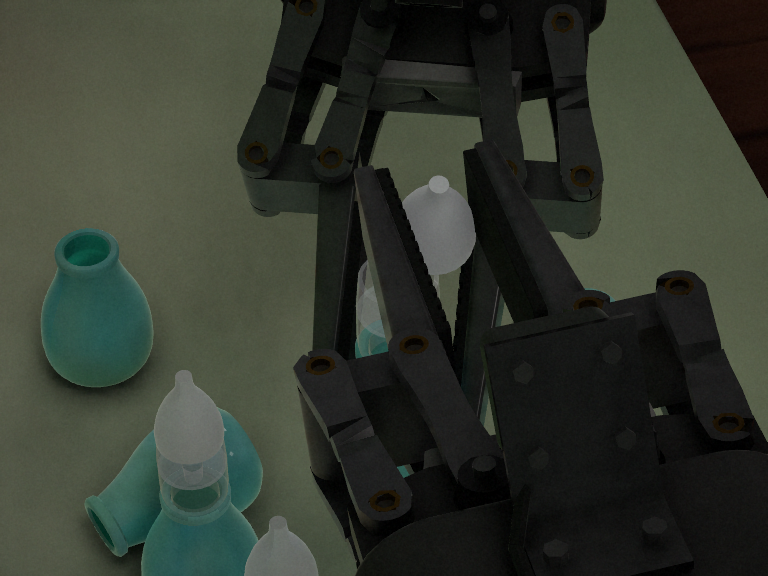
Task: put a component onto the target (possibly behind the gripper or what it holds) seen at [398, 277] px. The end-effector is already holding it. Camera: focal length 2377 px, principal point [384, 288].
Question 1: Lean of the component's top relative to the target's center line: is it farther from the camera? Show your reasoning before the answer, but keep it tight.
Leading end at [433, 238]
20 mm back along its center line: [437, 197]
If it were straight, that would be at [433, 175]
The difference has a component of 18.7 px closer to the camera
At about 2.98 px/mm, that's 18.7 / 2.98 = 6.3 mm
Its top leans asin(6.3 / 20) = 18° that way, so its leading end points farther from the camera
Answer: no
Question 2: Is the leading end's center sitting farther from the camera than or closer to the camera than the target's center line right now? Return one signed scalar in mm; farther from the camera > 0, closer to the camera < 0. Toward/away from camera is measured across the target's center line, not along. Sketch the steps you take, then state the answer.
Leading end at [433, 238], target at [398, 277]
Gap along the axis ≈ 9.5 mm
Pushed straight on, it lands at [432, 267]
Its miss has a component of 10.1 px farther from the camera
Scale that way ≈ 2.98 px/mm
Offset = 10.1 / 2.98 = 3.4 mm
Answer: 3.4
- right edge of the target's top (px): [439, 277]
